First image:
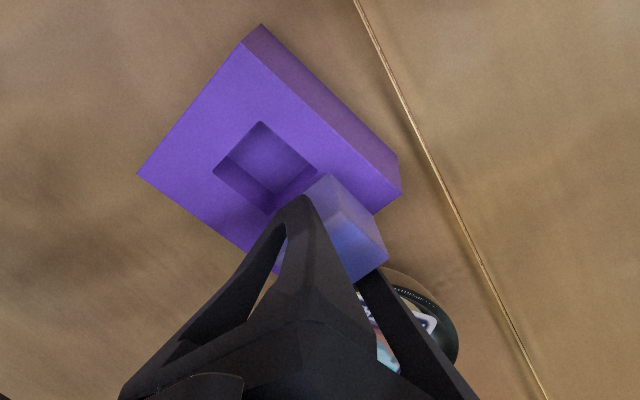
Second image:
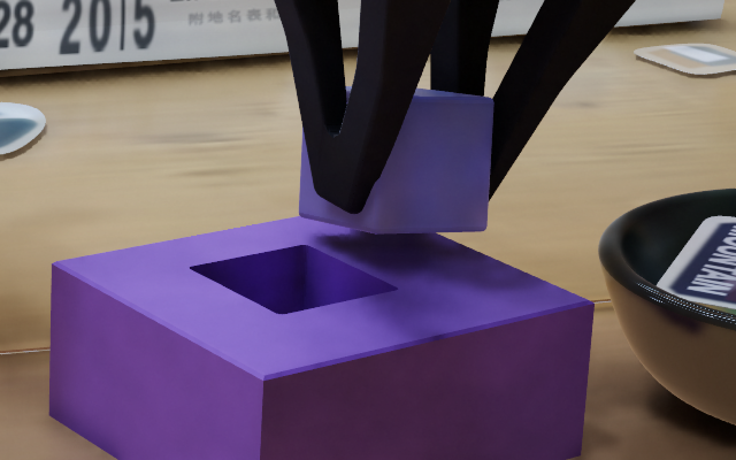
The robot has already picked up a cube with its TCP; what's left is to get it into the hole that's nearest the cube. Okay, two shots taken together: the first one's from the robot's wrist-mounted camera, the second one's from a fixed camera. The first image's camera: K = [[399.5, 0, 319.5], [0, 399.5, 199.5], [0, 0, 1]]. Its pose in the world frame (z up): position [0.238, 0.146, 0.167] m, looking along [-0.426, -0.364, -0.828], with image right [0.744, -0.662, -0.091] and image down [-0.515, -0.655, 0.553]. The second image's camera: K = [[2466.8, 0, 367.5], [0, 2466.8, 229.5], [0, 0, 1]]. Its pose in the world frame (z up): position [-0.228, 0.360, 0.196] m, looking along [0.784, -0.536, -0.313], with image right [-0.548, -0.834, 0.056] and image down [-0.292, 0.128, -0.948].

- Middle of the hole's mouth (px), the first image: x=264, y=171
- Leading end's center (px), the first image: x=322, y=216
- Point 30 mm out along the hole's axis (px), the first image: x=245, y=216
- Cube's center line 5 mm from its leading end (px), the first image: x=324, y=223
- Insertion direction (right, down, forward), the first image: [0.09, -0.55, 0.83]
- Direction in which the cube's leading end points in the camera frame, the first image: [-0.11, -0.52, 0.85]
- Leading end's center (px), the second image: x=391, y=224
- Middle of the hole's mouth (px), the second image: x=293, y=278
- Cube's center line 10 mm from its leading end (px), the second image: x=394, y=176
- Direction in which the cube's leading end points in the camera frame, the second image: [-0.05, 0.99, 0.11]
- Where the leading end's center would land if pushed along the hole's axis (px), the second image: x=390, y=249
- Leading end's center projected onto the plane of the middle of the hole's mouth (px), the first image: x=324, y=208

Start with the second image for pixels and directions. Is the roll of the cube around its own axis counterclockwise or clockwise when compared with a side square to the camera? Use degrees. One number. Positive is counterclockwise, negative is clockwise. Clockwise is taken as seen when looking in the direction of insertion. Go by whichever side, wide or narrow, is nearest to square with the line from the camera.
+33.6

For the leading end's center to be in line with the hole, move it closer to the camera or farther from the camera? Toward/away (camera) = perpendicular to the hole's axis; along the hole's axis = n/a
Closer

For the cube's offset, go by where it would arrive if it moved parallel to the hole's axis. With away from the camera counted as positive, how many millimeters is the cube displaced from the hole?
21.1 mm

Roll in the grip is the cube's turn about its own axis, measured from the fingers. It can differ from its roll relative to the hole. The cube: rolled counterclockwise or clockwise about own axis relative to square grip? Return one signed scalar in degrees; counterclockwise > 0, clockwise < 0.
-1.7

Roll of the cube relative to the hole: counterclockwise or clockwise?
Clockwise

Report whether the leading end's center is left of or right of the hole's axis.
Right

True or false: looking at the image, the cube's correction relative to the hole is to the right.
False

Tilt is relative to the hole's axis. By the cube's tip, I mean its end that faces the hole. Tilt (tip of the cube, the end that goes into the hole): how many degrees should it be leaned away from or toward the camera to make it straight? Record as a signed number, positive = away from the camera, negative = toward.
12.0°
